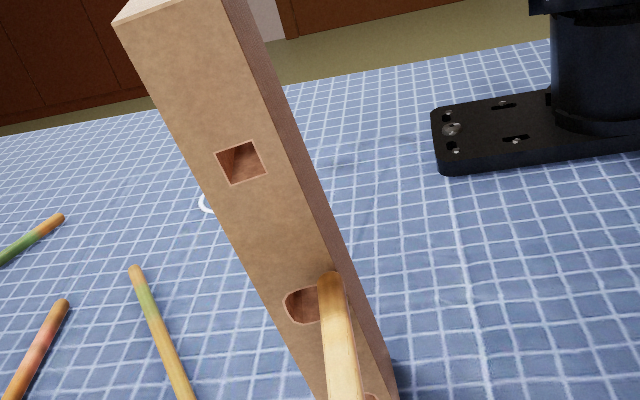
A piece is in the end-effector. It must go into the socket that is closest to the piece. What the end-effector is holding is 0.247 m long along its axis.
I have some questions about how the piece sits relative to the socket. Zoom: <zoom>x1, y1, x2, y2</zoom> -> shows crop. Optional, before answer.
<zoom>230, 190, 410, 370</zoom>
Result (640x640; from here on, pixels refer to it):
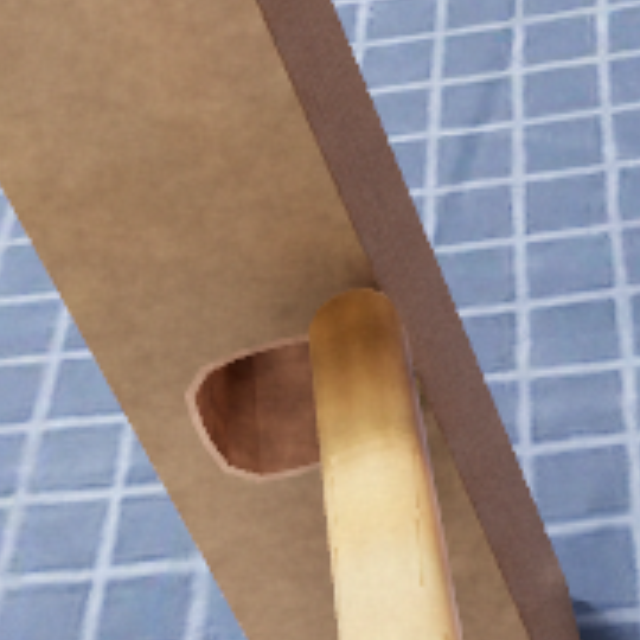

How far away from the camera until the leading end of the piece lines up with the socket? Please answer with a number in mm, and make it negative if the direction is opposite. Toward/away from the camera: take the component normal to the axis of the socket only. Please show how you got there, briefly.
Leading end at [356, 317], socket at [283, 410]
Gap along the axis ≈ 1.9 mm
Pushed straight in, it lands at [353, 301]
Its miss has a component of 100.0 px towards the camera
Scale that way ≈ 9.79 px/mm
Offset = 100.0 / 9.79 = 10.2 mm
Final answer: +10.2

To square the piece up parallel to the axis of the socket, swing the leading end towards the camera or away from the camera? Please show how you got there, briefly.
If it were straight, the piece would be seen about 41° from end-on
It's seen about 32° from end-on
Its back end leans 41 - 32 = 9° towards the camera, so its leading end points away from the camera
Final answer: towards

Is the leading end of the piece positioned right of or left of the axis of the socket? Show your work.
Leading end at [356, 317], socket at [283, 410]
Gap along the axis ≈ 1.9 mm
Pushed straight in, it lands at [353, 301]
Its miss has a component of 81.8 px right
Scale that way ≈ 12.97 px/mm
Offset = 81.8 / 12.97 = 6.3 mm
Final answer: right

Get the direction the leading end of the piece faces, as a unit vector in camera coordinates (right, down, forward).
[-0.06, -0.40, 0.91]

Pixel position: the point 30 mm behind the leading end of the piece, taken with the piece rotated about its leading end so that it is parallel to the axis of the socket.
[398, 630]
